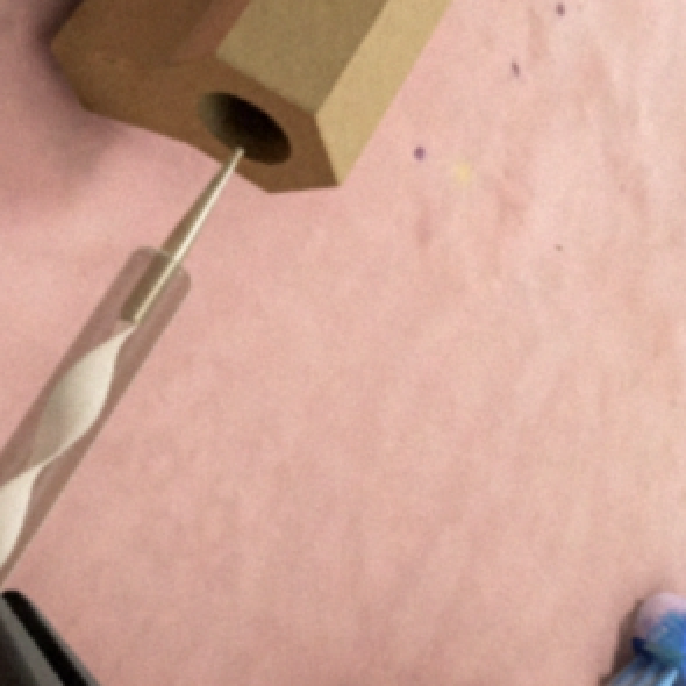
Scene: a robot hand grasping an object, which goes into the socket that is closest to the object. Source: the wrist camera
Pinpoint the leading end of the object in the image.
(241,147)
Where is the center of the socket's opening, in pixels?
(243,128)
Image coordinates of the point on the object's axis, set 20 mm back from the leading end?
(150,287)
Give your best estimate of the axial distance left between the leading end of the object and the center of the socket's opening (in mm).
4.9
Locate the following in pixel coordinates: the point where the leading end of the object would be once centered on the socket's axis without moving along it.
(223,158)
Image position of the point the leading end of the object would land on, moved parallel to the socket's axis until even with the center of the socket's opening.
(261,116)
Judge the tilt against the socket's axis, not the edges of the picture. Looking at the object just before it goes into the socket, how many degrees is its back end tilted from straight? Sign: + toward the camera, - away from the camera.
-6°
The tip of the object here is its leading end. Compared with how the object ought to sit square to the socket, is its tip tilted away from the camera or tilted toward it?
Toward it
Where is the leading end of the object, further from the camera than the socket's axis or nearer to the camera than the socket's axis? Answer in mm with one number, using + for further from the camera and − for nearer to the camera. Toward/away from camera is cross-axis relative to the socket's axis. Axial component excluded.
-5.0
